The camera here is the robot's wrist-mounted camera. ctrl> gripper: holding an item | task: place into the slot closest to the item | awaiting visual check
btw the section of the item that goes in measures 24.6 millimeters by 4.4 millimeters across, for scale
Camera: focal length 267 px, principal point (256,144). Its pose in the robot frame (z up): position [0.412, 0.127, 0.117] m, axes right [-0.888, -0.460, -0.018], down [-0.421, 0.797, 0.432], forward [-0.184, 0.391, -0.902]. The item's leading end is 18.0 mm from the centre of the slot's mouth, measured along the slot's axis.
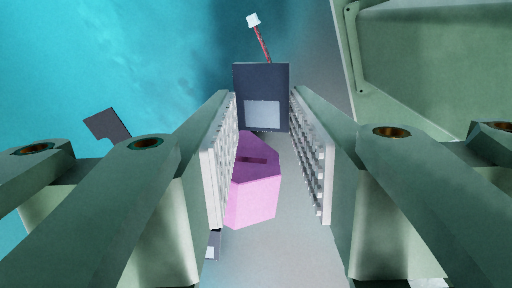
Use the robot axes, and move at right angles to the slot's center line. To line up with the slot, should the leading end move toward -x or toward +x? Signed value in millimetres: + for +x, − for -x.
8
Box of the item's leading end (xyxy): [237, 126, 290, 132]

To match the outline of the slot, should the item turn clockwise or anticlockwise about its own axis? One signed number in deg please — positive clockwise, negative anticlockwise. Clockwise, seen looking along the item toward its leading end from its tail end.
-14

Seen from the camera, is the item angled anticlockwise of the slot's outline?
No
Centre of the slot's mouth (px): (241,159)
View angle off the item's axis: 68°
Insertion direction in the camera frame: [-0.10, 0.90, 0.43]
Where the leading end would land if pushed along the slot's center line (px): (259,162)
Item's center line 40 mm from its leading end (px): (259,38)
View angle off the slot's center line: 61°

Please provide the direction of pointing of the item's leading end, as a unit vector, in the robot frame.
[-0.50, 0.86, 0.01]

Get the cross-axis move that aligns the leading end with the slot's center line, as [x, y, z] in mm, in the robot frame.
[8.4, 3.4, -2.1]

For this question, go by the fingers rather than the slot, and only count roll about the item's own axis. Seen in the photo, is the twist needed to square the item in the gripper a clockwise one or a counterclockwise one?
It's a counterclockwise twist.

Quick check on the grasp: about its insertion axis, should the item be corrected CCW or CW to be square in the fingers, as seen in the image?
CCW
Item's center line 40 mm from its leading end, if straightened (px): (274,38)

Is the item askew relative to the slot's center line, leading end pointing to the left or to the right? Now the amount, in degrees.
Right, 9°

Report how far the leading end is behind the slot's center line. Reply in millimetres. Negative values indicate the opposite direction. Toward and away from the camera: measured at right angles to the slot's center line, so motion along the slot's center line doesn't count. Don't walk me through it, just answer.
-2

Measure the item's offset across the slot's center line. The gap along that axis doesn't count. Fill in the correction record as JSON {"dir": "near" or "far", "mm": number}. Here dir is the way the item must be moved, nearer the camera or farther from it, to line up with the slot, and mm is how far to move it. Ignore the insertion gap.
{"dir": "far", "mm": 2}
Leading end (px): (263,129)

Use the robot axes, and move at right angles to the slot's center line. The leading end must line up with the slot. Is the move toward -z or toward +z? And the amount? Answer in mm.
-z, 2 mm

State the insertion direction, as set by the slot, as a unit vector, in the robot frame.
[-0.37, 0.93, 0.00]
